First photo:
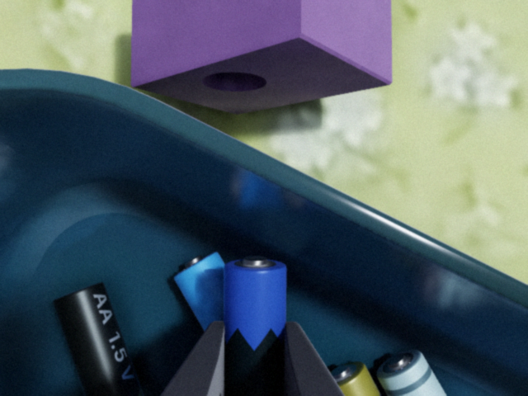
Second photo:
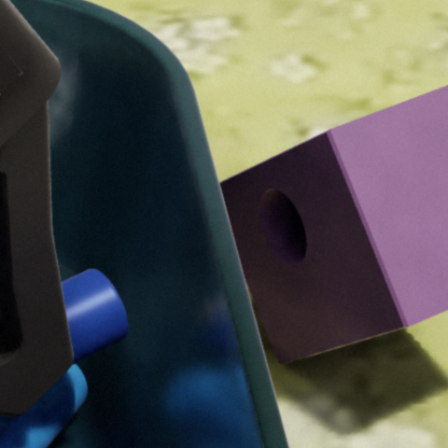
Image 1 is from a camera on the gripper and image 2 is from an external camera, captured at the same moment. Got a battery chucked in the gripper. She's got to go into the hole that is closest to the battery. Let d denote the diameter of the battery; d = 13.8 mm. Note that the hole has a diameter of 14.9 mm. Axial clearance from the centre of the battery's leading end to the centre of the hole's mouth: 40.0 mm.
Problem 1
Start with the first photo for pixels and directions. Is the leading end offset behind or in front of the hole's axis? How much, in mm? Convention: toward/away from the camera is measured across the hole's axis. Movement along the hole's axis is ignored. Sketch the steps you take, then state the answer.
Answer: The first photo: leading end at (255, 257), hole at (234, 82)
The second photo: leading end at (115, 299), hole at (282, 226)
Let g be the gap along the axis, d the offset away from the first photo's camera, and s the offset to the right in the first photo
s ≈ 4.9 mm
In the first photo it looks 37.5 mm out along the axis: 0.96 g + 0.29 d - 0.01 s = 37.5
In the second photo it looks 1.1 mm across the axis (down is positive): 0.75 d + 0.66 s = 1.1
Solving: g = 40.0 mm, d = -2.8 mm
Answer: 2.8 mm in front

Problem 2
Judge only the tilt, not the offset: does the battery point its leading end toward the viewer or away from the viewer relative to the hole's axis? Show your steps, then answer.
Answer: Leading end at (255, 257)
20 mm back along its center line: (254, 346)
If it were straight, that would be at (255, 349)
The difference has a component of 2.4 px away from the viewer
At about 1.2 px/mm, that's 2.4 / 1.2 = 2.0 mm
Its rear end leans asin(2.0 / 20) = 6° that way, so its leading end points toward the viewer
Answer: toward
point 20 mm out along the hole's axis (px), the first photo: (233, 168)
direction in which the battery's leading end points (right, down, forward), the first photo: [0.01, -1.00, -0.05]
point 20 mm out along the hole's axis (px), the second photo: (194, 261)
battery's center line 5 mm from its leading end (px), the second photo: (91, 311)
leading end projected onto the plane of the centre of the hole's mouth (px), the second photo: (298, 227)
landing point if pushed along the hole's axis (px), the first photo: (255, 79)

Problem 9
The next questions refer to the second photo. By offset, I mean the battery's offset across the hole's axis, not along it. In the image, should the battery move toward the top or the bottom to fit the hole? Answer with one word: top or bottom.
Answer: top

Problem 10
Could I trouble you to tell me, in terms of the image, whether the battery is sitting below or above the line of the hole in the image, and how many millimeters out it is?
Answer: Below, 1.1 mm
